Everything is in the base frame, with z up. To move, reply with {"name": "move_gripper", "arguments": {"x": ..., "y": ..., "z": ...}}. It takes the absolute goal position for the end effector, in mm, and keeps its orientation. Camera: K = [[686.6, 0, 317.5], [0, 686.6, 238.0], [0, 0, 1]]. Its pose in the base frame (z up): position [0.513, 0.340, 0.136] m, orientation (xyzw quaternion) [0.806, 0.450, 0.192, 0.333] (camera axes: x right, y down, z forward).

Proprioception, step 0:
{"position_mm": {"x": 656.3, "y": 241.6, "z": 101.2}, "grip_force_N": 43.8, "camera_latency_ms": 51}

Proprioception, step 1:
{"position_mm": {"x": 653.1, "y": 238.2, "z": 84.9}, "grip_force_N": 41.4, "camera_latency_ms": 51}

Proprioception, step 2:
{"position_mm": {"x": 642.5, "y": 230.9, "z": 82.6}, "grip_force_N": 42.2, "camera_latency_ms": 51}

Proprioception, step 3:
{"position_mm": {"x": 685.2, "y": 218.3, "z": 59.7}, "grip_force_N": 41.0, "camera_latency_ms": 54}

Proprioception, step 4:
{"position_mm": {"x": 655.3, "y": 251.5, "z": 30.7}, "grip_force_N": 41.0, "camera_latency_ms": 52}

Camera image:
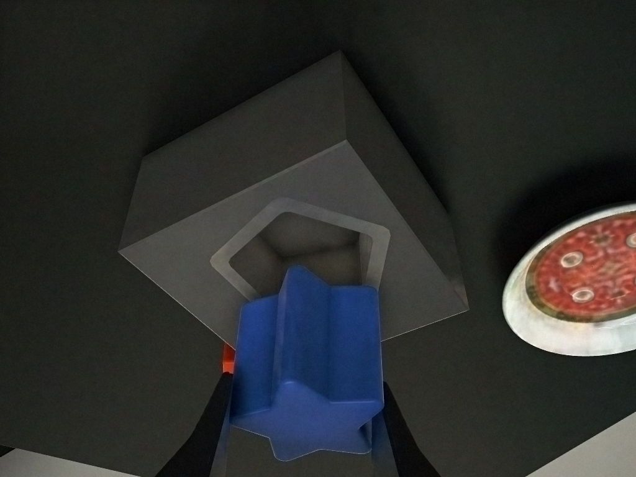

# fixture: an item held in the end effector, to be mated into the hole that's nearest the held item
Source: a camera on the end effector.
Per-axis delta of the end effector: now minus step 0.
{"x": -1.0, "y": 9.9, "z": -70.5}
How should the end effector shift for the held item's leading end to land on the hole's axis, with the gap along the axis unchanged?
{"name": "move_gripper", "arguments": {"x": 640.8, "y": 257.6, "z": 30.7}}
